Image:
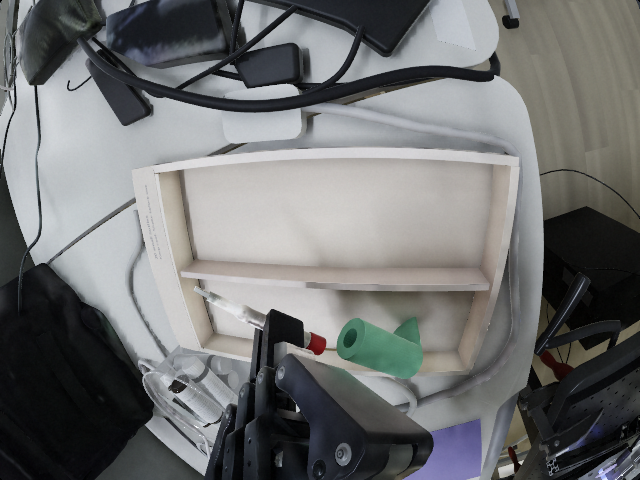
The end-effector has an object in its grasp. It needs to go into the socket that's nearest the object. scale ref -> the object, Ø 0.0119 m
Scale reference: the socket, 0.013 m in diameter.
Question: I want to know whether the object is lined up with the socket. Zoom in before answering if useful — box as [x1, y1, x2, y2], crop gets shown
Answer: [280, 310, 380, 410]
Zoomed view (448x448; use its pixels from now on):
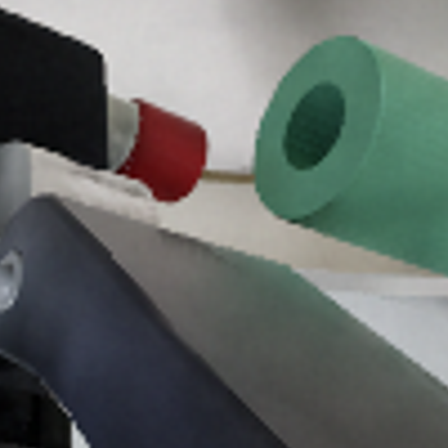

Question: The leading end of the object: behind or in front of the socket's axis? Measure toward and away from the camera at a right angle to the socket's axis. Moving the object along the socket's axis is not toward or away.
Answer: Behind

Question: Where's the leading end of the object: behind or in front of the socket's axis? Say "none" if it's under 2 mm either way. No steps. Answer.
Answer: Behind

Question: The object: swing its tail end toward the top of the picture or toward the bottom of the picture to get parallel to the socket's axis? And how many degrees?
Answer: 0°

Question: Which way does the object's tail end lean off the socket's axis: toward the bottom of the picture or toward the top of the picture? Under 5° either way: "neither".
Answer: neither

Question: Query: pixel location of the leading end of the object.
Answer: (191, 167)

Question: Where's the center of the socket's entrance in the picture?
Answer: (313, 126)

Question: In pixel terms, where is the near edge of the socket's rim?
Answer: (339, 134)

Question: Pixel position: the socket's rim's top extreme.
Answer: (331, 82)

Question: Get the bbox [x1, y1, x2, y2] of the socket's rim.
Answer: [283, 82, 345, 170]

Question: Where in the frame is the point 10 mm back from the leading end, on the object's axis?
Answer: (128, 142)

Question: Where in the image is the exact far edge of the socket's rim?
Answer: (289, 117)

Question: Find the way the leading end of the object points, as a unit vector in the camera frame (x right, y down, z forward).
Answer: [0.82, 0.48, 0.32]

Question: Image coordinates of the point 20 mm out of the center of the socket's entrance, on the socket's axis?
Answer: (197, 75)

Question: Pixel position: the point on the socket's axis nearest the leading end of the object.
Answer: (235, 92)

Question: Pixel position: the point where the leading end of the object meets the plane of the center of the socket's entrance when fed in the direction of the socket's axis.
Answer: (270, 197)

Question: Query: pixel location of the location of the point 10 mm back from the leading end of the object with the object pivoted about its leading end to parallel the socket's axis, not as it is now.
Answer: (129, 142)
